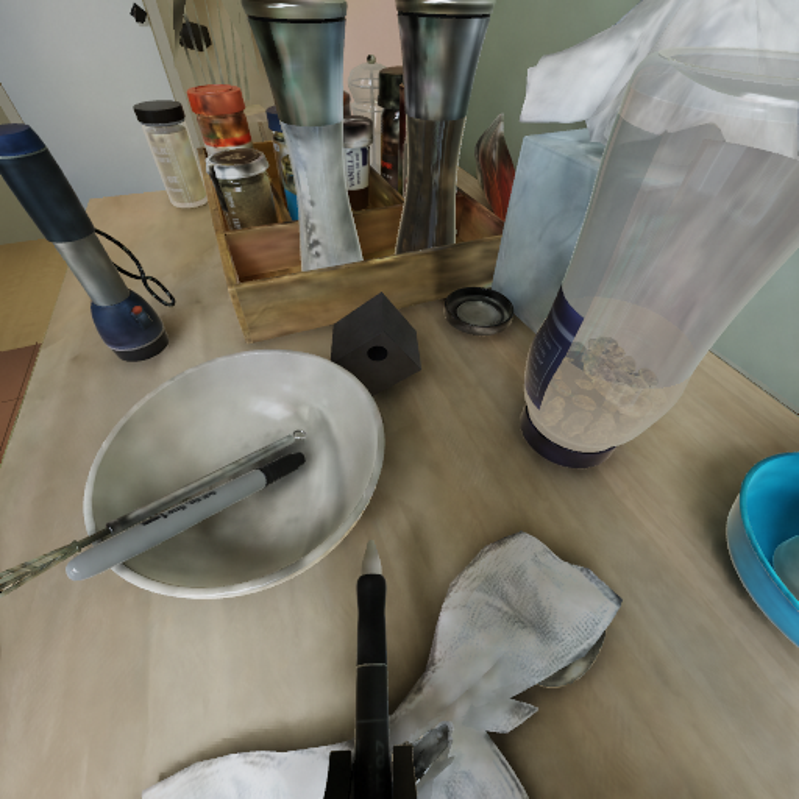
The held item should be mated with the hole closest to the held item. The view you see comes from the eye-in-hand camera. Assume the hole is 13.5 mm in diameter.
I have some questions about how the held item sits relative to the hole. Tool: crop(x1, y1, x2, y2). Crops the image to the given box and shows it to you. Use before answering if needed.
crop(140, 260, 590, 710)
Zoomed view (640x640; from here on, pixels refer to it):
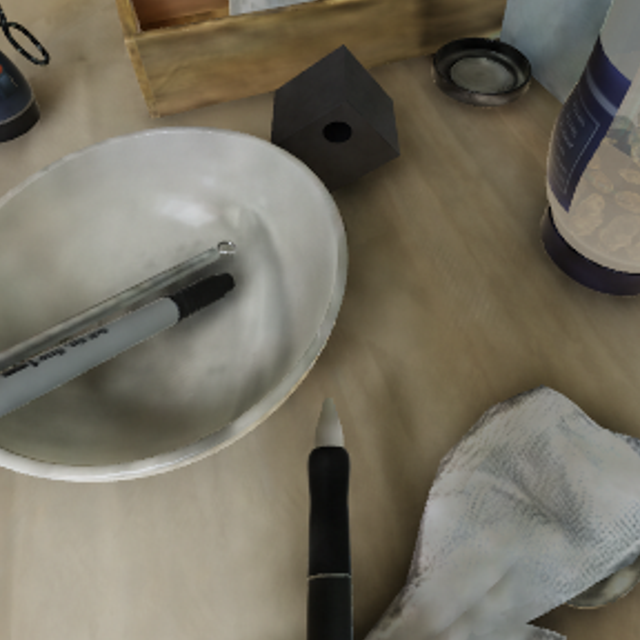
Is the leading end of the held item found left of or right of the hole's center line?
Left
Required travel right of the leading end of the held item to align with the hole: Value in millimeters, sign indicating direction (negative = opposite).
6
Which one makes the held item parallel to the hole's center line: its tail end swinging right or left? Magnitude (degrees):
0°
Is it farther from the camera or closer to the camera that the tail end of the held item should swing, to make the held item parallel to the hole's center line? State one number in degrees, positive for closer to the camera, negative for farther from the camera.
0
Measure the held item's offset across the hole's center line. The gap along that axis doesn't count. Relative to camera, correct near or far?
Far
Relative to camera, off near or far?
Near
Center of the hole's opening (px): (337, 132)
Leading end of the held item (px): (328, 399)
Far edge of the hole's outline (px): (337, 143)
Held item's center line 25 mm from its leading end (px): (329, 489)
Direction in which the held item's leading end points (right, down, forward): [-0.05, -0.75, 0.66]
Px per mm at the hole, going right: 2.2
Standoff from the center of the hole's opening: 125 mm
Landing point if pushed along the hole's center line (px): (325, 128)
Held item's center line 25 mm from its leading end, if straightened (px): (329, 489)
